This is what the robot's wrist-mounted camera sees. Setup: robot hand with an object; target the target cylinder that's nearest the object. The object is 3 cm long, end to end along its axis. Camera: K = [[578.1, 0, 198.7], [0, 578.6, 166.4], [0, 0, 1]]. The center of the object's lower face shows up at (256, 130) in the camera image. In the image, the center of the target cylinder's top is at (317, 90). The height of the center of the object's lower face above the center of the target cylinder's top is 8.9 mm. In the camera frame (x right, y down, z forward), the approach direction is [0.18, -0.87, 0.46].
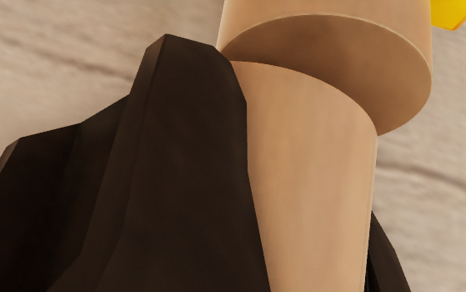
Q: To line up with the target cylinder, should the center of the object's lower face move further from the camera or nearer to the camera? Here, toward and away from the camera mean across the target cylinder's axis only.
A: further
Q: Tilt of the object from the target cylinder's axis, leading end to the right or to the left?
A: right
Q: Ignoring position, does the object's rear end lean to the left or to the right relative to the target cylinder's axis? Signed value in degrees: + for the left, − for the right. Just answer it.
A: 3
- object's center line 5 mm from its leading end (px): (249, 166)
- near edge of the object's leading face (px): (259, 60)
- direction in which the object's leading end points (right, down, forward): [0.22, -0.88, 0.41]
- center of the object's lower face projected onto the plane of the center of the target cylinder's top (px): (265, 73)
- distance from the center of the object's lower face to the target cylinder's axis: 0.0074 m
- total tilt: 3 degrees
